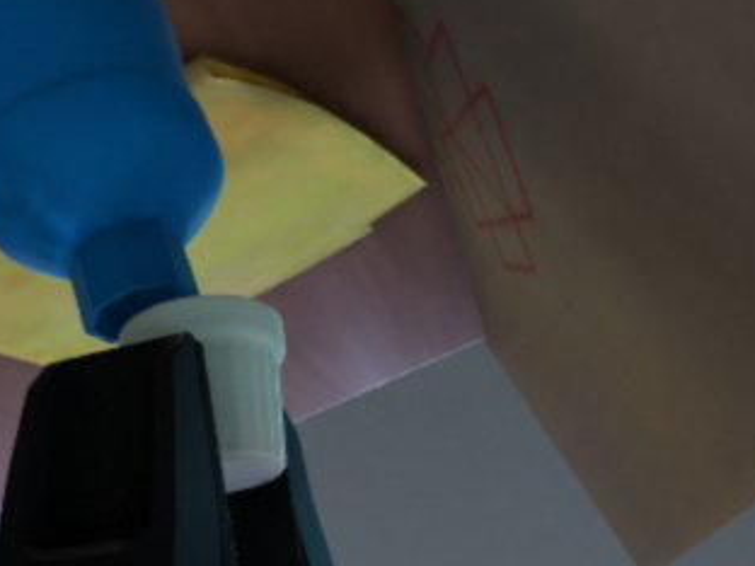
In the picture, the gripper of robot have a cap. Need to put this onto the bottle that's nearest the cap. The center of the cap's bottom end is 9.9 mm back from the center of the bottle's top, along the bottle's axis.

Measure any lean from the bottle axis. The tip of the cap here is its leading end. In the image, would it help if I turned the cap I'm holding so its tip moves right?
No

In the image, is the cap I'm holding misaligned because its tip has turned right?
Yes

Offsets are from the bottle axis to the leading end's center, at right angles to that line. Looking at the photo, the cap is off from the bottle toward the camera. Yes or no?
Yes

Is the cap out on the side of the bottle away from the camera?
No
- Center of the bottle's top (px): (142, 313)
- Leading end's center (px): (199, 329)
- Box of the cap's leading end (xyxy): [118, 291, 280, 361]
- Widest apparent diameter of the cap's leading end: 163 px
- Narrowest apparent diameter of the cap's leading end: 68 px
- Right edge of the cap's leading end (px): (281, 317)
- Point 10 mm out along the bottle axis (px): (158, 365)
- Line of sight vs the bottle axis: 63°
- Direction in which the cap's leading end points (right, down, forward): [-0.11, -0.87, 0.49]
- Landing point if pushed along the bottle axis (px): (182, 277)
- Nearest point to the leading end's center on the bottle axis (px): (158, 364)
